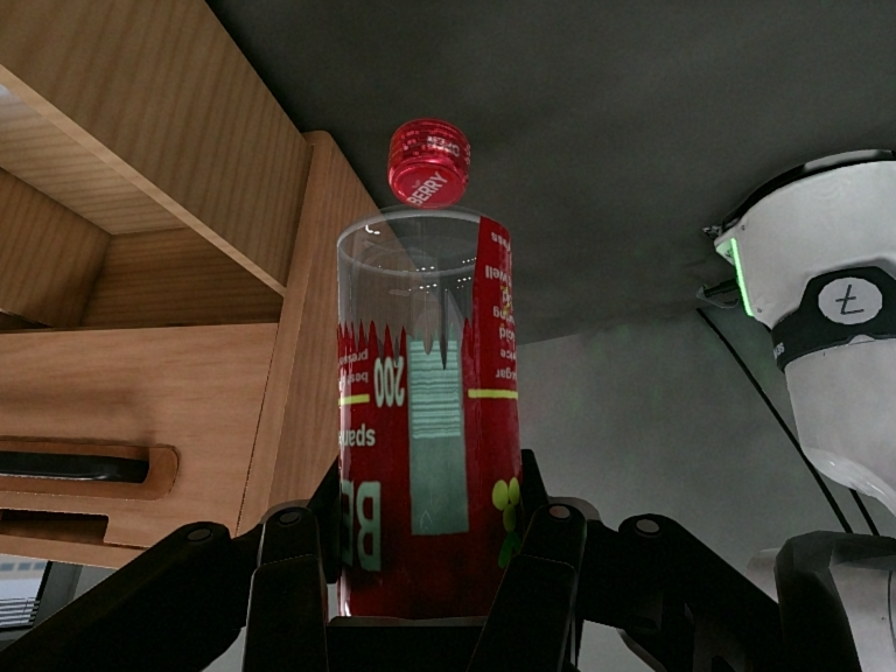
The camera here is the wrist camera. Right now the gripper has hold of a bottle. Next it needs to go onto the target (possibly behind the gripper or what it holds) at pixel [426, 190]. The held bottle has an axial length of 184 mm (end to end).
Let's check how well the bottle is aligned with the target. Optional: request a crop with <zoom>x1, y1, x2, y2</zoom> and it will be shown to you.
<zoom>260, 100, 730, 570</zoom>
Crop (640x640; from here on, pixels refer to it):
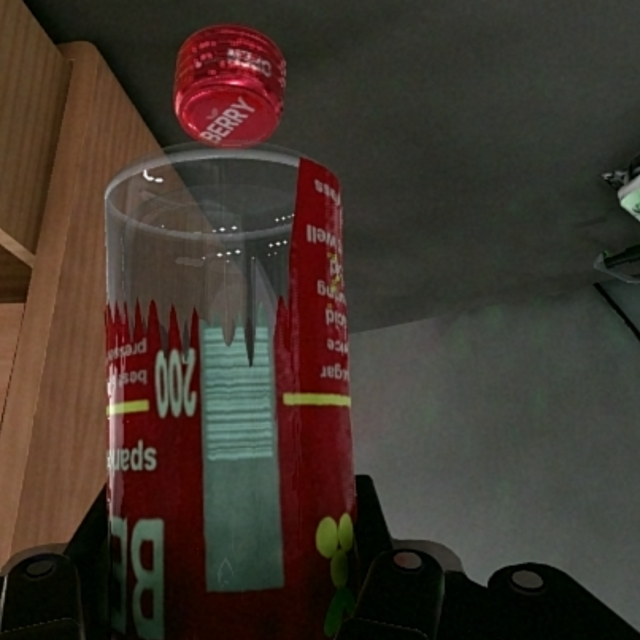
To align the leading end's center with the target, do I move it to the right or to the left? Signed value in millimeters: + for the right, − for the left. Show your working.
Leading end at (222, 184), target at (227, 122)
Gap along the axis ≈ 21.0 mm
Pushed straight on, it lands at (229, 109)
Its miss has a component of 0.9 px to the right
Scale that way ≈ 4.04 px/mm
Offset = 0.9 / 4.04 = 0.2 mm
So: -0.2
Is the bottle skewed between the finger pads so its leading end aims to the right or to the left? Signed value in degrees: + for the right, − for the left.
-1
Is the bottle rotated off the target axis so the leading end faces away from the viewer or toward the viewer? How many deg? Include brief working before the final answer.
If it were straight, the bottle would be seen about 58° from end-on
It's seen about 67° from end-on
Its tail end leans 67 - 58 = 9° away from the viewer, so its leading end points toward the viewer
So: 9 degrees toward
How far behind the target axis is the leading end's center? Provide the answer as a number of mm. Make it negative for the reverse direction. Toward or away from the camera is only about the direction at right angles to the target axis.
-5.0
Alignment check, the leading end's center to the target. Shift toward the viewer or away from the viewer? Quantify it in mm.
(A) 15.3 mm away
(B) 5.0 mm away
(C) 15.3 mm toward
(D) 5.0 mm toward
B
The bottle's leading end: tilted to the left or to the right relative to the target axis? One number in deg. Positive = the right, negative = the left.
-6
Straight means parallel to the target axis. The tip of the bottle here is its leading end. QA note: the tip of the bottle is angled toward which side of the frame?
Left
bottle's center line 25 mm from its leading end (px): (225, 288)
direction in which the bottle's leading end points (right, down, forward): [-0.04, -0.98, 0.19]
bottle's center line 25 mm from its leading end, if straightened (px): (213, 282)
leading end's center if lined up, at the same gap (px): (220, 195)
